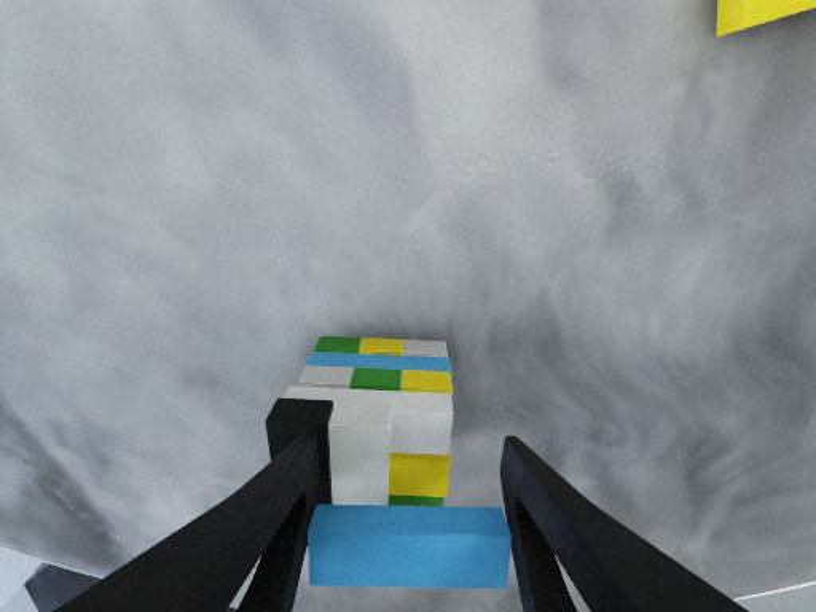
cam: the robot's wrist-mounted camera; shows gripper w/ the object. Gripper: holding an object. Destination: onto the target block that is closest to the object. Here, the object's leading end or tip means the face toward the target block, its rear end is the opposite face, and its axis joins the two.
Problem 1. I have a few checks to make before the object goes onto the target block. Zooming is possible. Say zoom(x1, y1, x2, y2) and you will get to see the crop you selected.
zoom(280, 342, 550, 612)
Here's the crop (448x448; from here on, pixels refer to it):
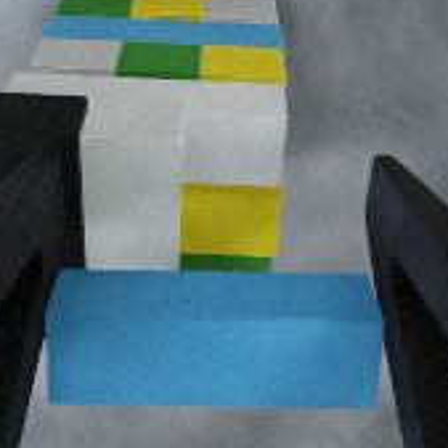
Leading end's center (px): [213, 312]
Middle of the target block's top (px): [229, 227]
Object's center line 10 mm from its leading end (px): [213, 363]
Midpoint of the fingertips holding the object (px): [216, 179]
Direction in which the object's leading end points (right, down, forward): [0.00, -0.19, 0.98]
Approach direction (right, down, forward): [0.02, -0.41, 0.91]
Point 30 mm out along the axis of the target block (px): [231, 392]
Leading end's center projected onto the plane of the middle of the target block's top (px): [215, 225]
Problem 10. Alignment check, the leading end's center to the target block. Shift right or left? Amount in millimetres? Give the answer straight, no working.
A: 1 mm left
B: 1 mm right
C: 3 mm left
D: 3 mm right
D
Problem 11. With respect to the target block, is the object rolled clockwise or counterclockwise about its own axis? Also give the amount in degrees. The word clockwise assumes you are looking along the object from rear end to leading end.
Counterclockwise, 0.6 degrees
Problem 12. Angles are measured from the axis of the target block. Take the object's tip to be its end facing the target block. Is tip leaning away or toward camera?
away
